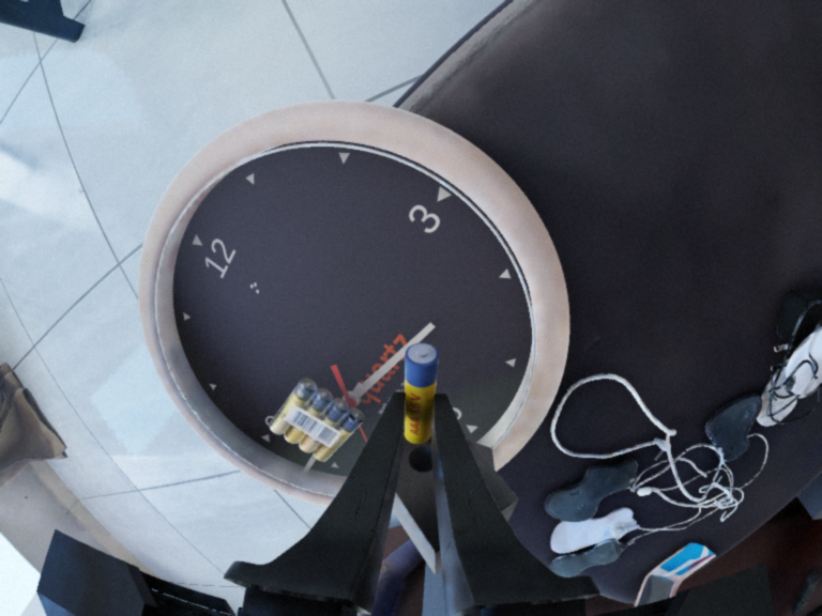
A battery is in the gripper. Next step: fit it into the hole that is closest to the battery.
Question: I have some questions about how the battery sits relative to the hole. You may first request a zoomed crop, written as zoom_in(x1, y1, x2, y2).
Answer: zoom_in(360, 380, 490, 510)
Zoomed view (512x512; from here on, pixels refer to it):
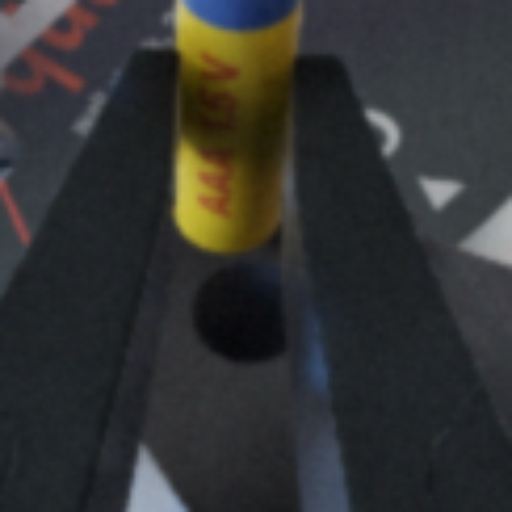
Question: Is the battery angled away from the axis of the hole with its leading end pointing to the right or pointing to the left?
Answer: left
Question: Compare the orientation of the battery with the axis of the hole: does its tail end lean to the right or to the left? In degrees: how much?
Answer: 4 deg right
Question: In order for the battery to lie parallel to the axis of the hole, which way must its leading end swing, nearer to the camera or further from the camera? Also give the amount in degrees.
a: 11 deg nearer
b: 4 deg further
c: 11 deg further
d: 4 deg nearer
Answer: b
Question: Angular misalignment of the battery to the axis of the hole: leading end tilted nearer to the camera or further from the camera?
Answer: nearer
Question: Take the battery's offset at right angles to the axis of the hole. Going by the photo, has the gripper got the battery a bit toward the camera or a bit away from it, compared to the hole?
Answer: A bit away from the camera, 9.7 mm.
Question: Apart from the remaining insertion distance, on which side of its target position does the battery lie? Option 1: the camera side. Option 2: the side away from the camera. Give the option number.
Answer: 2
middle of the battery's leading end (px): (227, 212)
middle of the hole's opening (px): (250, 311)
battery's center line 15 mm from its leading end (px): (232, 119)
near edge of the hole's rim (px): (254, 363)
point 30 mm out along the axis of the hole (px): (239, 143)
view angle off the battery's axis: 34 deg
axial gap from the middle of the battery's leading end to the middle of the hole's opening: 2.7 mm
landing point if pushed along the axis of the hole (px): (228, 226)
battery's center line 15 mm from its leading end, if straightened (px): (220, 128)
